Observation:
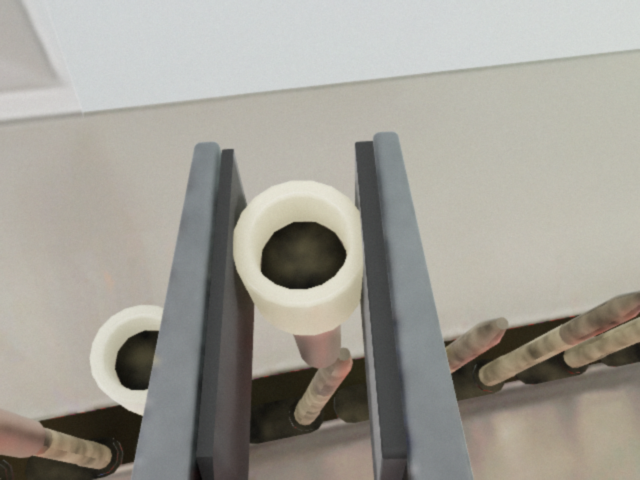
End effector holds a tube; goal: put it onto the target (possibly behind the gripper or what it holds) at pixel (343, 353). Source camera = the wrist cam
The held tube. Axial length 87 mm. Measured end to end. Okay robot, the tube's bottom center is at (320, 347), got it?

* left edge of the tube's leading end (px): (298, 347)
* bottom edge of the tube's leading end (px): (320, 368)
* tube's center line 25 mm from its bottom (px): (316, 328)
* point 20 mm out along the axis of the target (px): (354, 337)
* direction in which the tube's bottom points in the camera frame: [0.04, 0.36, 0.93]
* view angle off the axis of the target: 14.5°

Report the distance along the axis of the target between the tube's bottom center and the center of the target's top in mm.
Hard to tell from nearly end-on: roughly 0 to 9 mm. A side view would settle it.
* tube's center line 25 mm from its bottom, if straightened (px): (330, 325)
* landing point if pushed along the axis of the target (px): (318, 351)

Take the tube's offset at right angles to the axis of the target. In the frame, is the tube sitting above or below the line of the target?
Above

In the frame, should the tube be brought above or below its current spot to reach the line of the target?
Below

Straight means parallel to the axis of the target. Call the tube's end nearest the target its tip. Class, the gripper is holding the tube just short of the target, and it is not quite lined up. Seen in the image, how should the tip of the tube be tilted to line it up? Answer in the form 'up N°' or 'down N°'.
down 1.8°

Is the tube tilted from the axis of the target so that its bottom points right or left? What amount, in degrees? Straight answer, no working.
7.9° right

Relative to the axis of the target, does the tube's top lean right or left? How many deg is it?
7.9° left
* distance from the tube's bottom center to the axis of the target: 7.6 mm
